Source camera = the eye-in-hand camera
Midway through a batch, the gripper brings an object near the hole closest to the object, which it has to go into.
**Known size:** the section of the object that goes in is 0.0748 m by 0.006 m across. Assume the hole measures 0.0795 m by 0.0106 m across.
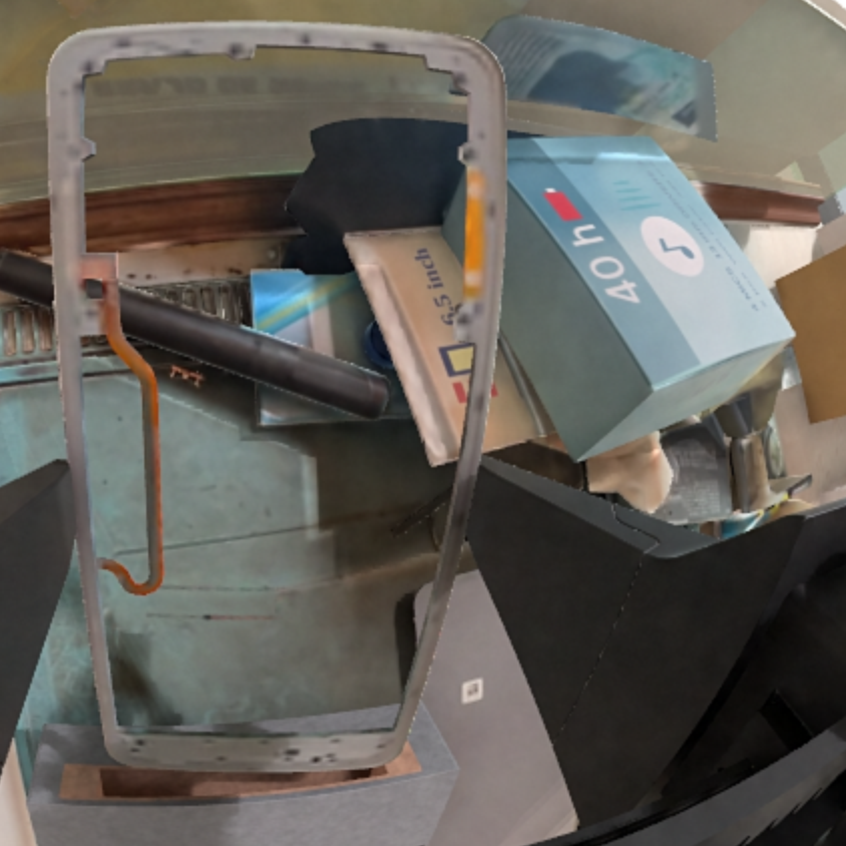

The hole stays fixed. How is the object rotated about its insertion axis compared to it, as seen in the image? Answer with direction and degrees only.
clockwise 7 degrees

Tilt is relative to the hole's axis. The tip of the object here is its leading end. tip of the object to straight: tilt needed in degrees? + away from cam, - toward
-5°

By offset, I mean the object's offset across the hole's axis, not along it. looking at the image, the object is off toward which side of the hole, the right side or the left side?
the right side

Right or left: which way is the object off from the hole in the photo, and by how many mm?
Right, 2.4 mm

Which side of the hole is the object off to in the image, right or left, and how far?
Right, 2.4 mm

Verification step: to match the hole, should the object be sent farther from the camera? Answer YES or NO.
YES

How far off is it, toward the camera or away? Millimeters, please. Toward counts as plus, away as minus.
+3.3 mm

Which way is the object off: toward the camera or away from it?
Toward the camera, 3.3 mm.
